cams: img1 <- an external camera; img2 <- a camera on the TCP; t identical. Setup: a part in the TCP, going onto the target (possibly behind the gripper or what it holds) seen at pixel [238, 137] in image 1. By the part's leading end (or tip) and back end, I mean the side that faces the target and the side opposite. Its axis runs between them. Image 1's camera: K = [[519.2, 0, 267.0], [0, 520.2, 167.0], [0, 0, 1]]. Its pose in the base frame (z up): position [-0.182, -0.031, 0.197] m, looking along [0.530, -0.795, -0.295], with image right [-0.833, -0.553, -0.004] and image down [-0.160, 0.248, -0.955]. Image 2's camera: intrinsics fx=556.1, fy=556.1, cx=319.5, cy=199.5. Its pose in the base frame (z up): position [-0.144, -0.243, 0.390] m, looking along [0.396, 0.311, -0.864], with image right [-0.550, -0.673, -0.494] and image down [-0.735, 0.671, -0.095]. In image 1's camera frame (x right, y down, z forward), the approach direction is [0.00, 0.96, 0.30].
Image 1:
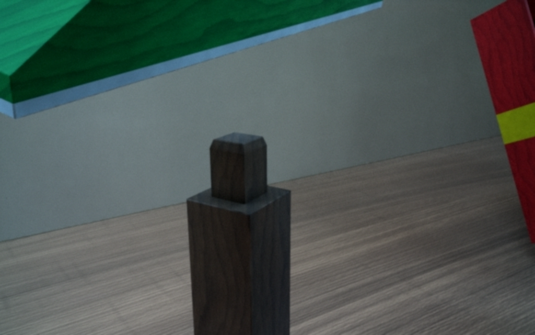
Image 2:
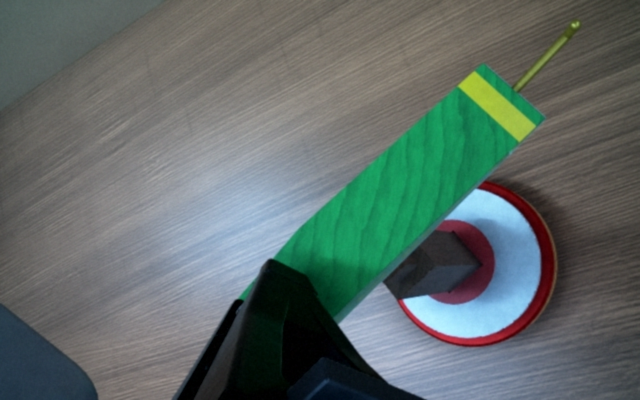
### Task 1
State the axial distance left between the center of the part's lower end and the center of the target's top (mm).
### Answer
35 mm

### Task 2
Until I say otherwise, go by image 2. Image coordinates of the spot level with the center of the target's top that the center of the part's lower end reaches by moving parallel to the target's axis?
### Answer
(386, 262)

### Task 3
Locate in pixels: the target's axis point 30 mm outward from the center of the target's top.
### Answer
(353, 262)

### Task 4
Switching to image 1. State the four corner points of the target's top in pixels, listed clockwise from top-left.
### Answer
(211, 139), (234, 131), (264, 136), (242, 144)

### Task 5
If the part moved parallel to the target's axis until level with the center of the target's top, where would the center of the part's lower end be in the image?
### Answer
(243, 137)

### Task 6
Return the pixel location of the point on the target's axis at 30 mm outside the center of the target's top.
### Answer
(236, 44)

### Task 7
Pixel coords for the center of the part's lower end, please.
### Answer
(241, 30)

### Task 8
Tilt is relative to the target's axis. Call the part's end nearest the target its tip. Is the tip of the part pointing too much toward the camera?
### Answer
No

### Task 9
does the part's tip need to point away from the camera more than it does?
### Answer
no

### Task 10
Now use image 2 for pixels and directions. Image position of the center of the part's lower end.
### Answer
(352, 262)

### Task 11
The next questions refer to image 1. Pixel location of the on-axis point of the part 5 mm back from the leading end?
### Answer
(242, 13)

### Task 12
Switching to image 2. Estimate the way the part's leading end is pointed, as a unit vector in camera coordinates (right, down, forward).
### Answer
[0.43, -0.12, 0.90]

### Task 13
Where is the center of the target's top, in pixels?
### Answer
(382, 262)

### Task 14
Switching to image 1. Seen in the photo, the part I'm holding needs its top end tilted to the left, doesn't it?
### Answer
Yes

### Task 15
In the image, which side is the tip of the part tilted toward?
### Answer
Left
